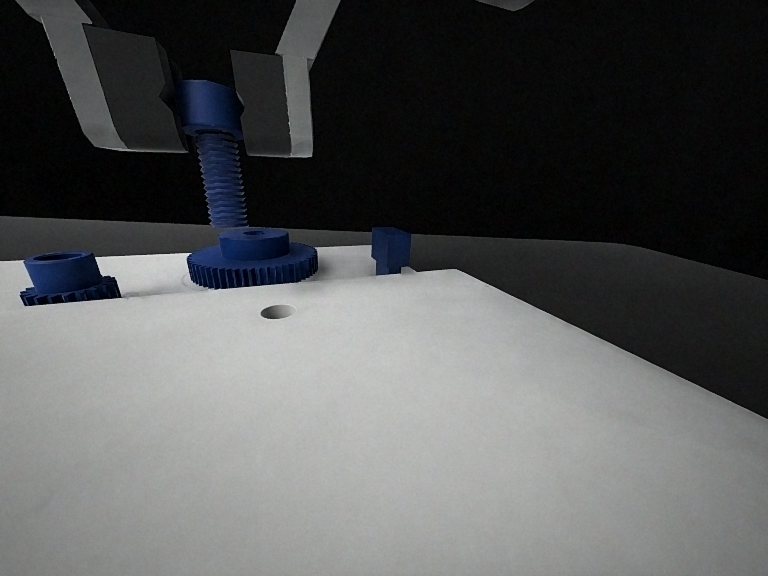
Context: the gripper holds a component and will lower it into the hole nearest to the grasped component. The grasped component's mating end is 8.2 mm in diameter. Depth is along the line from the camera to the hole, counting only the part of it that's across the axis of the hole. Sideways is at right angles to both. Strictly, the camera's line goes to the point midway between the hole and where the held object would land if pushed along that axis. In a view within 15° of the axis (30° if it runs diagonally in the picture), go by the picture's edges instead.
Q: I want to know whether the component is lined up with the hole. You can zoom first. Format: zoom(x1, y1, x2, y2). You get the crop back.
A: zoom(90, 90, 410, 410)
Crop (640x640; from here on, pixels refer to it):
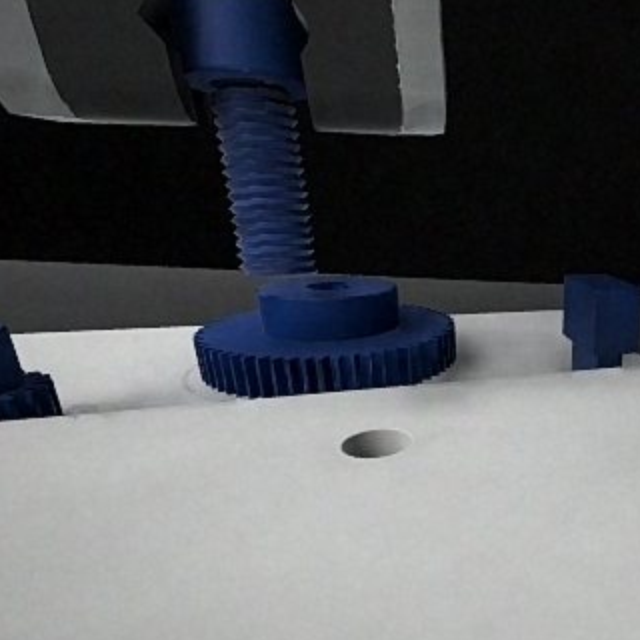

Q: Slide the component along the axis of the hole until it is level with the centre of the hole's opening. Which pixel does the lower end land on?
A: [307, 443]

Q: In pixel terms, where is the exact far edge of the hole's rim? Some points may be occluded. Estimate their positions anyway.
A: [373, 429]

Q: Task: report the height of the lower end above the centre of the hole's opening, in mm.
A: 22.8

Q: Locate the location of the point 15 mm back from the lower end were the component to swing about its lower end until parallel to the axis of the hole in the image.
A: [259, 138]

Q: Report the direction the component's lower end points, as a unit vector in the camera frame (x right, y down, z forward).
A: [0.02, 0.97, 0.25]

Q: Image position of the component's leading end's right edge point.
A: [318, 273]

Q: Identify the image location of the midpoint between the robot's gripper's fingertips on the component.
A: [263, 139]

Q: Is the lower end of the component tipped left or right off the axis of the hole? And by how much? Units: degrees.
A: 0°

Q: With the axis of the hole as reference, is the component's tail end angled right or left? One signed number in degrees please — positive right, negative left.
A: 0

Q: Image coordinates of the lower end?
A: [280, 274]

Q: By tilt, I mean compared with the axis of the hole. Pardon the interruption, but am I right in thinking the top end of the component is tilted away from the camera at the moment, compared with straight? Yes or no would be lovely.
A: Yes

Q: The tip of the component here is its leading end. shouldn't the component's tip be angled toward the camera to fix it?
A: no

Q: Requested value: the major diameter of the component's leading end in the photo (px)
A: 77

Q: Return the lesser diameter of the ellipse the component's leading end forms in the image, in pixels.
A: 2

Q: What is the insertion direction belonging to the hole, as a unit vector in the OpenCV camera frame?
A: [-0.04, 0.93, 0.36]

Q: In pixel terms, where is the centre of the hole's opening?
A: [377, 442]
